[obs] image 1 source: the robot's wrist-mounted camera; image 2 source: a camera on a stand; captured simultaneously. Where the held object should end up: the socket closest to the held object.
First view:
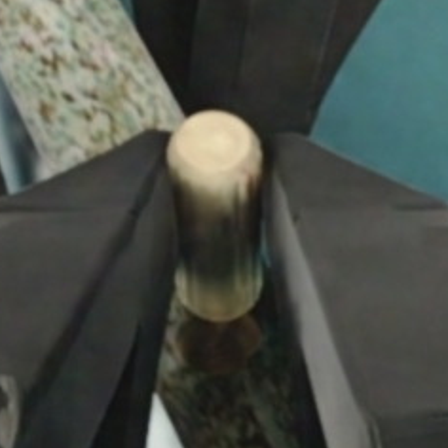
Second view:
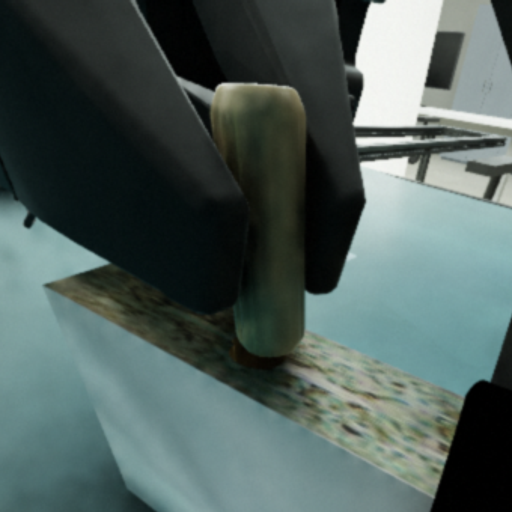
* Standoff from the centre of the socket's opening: 2.7 mm
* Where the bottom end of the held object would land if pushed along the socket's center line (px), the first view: [220, 311]
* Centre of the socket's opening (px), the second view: [259, 349]
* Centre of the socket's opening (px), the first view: [220, 338]
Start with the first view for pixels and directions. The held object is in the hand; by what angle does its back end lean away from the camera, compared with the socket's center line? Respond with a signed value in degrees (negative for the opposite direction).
-5.8
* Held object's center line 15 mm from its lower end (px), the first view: [216, 203]
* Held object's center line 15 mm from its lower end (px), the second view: [264, 212]
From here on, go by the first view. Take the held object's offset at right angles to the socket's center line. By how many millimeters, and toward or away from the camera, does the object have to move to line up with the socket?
3.1 mm toward the camera.
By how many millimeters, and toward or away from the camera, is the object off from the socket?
3.1 mm away from the camera.
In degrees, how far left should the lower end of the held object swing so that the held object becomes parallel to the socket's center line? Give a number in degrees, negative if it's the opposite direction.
-0.5
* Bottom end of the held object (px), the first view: [219, 294]
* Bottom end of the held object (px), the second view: [271, 344]
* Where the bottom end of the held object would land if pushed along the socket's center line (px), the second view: [271, 362]
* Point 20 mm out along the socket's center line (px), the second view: [258, 180]
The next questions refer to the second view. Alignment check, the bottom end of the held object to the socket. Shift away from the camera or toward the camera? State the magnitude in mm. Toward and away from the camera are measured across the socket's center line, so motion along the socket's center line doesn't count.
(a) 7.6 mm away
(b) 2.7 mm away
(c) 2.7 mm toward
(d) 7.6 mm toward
b
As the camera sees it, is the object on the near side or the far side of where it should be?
the near side
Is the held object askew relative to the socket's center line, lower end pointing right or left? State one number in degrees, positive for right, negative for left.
+3.5
